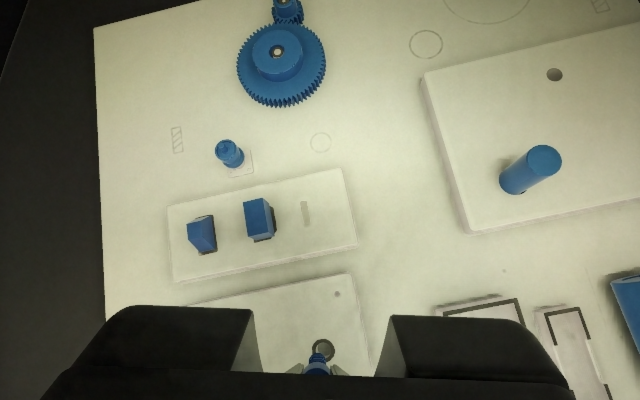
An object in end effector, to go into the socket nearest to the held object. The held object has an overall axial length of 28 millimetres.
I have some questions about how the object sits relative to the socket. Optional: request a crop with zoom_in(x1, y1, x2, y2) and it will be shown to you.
zoom_in(260, 300, 360, 400)
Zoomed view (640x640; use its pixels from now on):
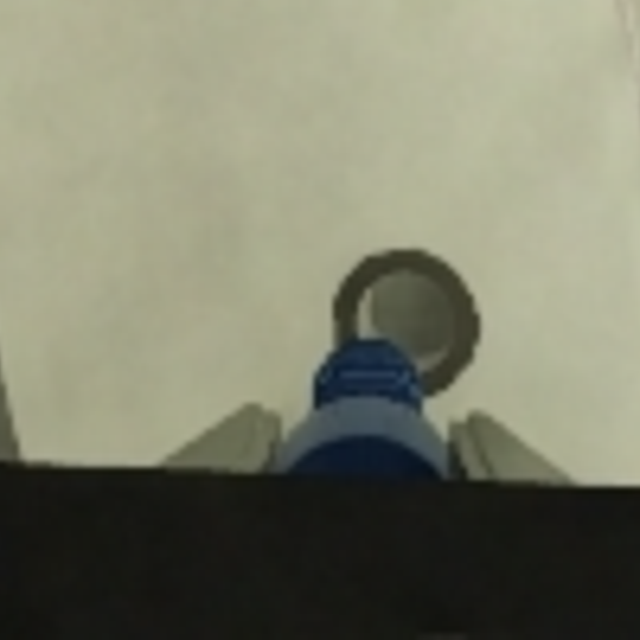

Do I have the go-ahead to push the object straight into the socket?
No. Tilt the object's back end 6 degrees left and 7 degrees toward the top of the picture, pivoting on its leading end. Then push it straight in.
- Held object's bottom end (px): (367, 392)
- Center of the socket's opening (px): (405, 324)
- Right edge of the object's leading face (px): (422, 392)

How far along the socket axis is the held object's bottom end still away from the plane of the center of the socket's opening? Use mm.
Can't tell exactly when looking along the axis: about 10 to 33 mm. A look from the side would settle it.
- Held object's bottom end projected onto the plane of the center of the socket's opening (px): (406, 323)
